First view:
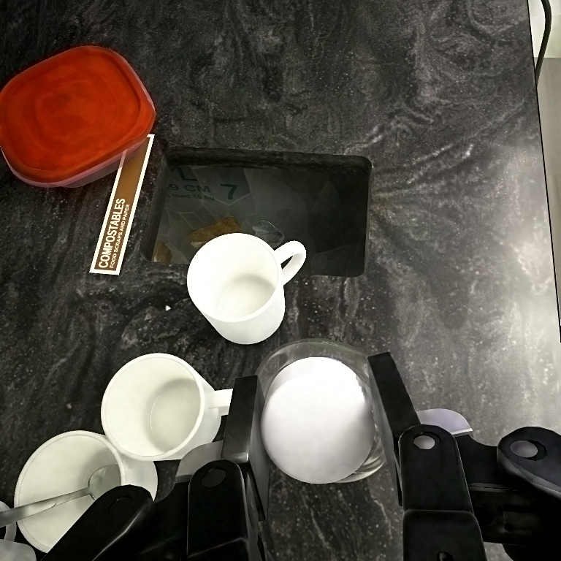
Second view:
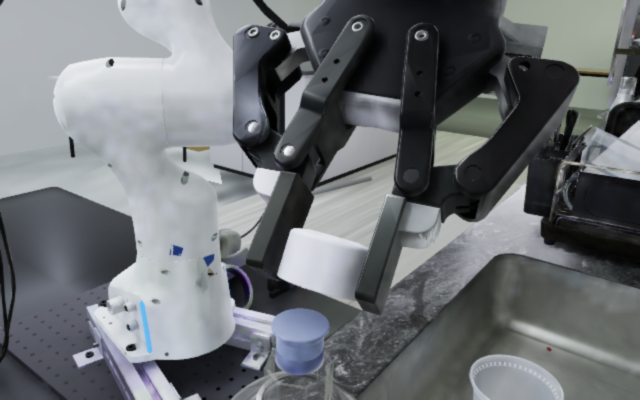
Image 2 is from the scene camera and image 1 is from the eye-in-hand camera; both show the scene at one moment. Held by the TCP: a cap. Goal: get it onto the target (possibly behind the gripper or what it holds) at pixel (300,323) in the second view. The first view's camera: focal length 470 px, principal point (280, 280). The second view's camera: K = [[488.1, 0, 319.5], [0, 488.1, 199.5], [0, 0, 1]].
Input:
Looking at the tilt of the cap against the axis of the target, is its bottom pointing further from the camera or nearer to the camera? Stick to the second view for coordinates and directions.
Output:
nearer
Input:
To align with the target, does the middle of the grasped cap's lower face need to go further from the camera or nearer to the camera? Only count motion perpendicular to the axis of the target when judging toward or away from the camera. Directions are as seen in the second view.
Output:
nearer
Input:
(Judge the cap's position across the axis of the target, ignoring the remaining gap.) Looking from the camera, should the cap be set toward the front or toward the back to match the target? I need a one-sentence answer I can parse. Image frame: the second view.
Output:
It should be set toward the front.
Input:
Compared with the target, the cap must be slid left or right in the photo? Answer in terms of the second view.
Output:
Left
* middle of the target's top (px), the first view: (325, 387)
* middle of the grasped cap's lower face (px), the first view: (317, 407)
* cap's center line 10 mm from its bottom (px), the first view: (317, 420)
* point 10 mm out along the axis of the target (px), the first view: (326, 382)
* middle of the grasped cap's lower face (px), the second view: (320, 287)
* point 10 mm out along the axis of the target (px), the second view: (300, 298)
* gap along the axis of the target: 12 mm
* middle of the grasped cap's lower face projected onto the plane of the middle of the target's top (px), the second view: (319, 315)
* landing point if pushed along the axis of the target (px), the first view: (317, 411)
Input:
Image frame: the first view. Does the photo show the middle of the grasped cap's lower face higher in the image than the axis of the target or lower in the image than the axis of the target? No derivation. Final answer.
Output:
lower
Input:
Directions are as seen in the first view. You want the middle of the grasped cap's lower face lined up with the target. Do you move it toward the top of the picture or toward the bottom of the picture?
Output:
up
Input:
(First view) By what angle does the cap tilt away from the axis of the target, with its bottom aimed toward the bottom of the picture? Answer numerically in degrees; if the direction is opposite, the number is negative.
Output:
-27
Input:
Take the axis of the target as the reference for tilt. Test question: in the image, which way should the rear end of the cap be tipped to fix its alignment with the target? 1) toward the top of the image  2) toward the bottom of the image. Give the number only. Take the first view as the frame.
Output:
1
